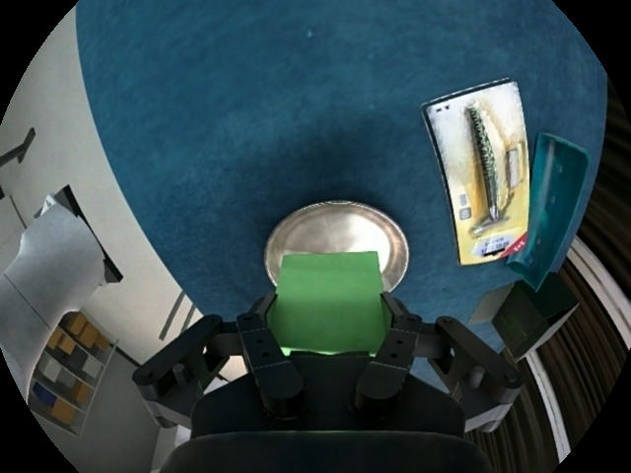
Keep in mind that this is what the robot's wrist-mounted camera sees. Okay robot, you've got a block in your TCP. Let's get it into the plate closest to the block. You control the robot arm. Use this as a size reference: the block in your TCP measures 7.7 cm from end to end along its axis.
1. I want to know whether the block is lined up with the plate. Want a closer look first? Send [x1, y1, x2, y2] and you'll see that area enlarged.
[190, 90, 520, 420]
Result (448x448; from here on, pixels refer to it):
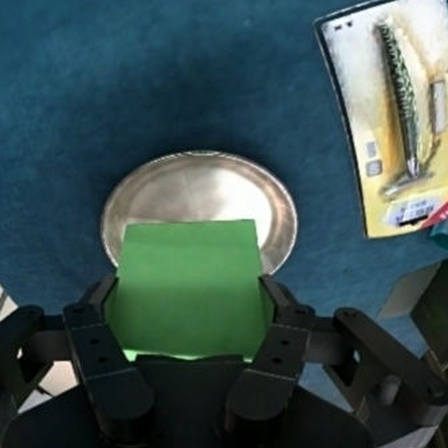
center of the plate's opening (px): (199, 240)
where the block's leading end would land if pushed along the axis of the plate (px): (189, 227)
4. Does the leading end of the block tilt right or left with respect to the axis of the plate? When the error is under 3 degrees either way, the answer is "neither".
neither
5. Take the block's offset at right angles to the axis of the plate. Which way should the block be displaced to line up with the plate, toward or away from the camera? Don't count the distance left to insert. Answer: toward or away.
away
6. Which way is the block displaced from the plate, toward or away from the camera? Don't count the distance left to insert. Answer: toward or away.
toward
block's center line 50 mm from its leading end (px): (193, 330)
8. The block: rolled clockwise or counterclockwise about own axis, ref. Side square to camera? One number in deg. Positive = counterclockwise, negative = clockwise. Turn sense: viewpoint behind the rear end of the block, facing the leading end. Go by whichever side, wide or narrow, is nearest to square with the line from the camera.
-1
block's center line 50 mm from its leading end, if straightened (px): (191, 328)
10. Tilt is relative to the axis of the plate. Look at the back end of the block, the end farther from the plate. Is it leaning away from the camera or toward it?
Away
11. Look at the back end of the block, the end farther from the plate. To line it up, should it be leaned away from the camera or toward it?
Toward it
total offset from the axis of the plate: 14.0 mm
